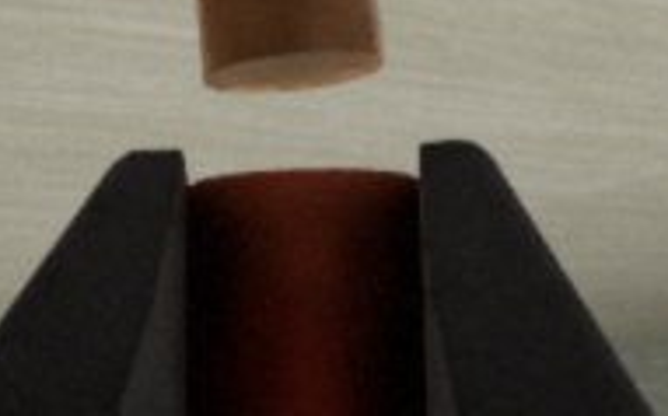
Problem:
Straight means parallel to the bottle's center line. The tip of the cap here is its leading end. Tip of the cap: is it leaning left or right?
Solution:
Right.

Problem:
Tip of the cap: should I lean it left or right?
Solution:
Left.

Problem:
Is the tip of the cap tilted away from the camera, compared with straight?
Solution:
No

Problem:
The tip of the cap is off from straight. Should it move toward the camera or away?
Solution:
away
